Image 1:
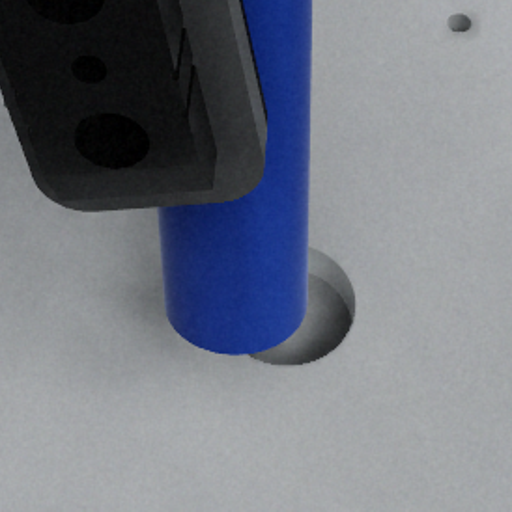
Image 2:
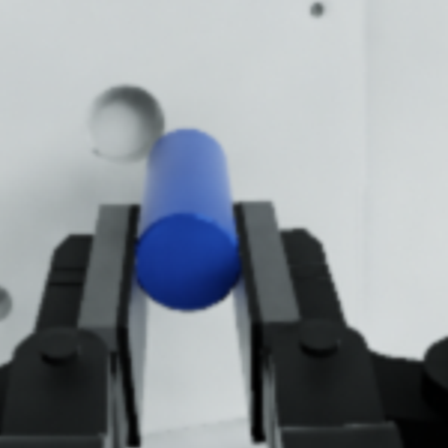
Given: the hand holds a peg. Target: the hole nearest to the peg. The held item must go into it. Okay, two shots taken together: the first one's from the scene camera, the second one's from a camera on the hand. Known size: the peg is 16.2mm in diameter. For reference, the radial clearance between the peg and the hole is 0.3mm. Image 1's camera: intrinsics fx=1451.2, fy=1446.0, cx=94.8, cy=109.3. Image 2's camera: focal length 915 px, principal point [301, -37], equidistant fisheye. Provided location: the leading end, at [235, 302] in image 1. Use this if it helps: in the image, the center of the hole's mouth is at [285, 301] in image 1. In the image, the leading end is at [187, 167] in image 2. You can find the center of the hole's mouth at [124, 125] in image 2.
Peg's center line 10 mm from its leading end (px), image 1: [233, 241]
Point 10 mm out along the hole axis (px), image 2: [134, 137]
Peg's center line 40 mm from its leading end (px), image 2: [187, 242]
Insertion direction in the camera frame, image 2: [-0.38, -0.06, 0.92]
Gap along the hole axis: 16.8 mm
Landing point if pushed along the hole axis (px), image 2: [166, 146]
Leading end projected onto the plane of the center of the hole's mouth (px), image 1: [239, 364]

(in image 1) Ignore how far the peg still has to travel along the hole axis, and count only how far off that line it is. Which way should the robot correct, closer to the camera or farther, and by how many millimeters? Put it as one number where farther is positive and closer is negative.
+8.6 mm

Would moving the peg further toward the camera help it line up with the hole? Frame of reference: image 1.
No

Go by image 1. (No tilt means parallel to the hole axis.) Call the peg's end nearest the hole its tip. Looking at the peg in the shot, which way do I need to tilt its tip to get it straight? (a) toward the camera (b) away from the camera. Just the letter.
b

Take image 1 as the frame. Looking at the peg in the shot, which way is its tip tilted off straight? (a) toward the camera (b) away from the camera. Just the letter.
a
